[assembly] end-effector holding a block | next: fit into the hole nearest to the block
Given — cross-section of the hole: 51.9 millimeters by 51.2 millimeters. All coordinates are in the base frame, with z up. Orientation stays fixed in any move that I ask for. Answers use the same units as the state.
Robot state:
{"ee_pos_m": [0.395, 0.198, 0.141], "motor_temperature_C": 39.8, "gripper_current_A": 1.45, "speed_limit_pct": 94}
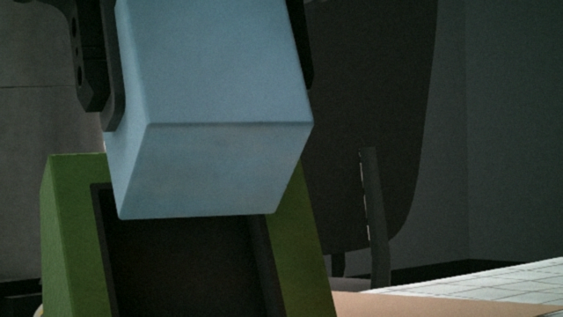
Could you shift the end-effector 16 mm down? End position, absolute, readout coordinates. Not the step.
[0.395, 0.198, 0.125]
